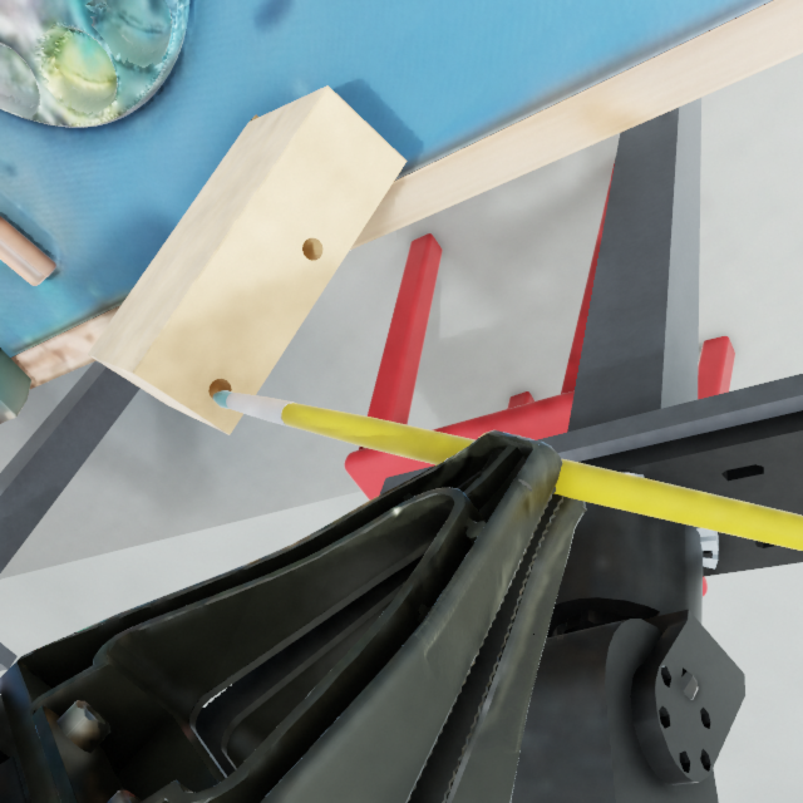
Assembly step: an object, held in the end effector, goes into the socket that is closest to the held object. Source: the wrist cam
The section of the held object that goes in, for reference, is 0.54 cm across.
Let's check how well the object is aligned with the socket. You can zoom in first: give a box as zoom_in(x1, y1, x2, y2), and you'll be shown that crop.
zoom_in(160, 330, 290, 460)
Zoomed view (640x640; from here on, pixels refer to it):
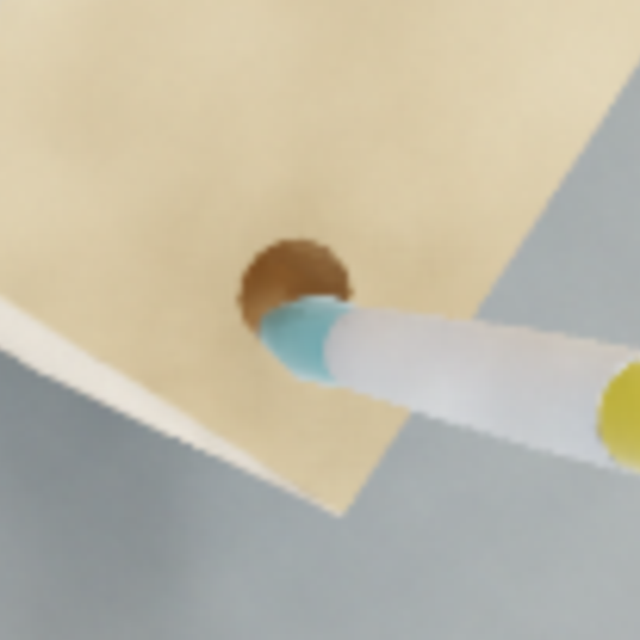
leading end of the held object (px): (275, 328)
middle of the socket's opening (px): (295, 295)
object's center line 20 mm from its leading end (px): (429, 364)
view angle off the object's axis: 22°
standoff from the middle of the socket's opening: 3.1 mm
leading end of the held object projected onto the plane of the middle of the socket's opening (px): (257, 322)
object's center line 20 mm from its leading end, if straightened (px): (404, 377)
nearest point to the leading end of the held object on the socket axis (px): (313, 302)
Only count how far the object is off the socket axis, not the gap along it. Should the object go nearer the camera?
No
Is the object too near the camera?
Yes
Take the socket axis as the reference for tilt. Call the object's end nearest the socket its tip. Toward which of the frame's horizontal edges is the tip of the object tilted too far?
Toward the bottom edge
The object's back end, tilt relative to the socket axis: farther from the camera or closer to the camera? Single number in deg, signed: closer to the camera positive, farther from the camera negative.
-3
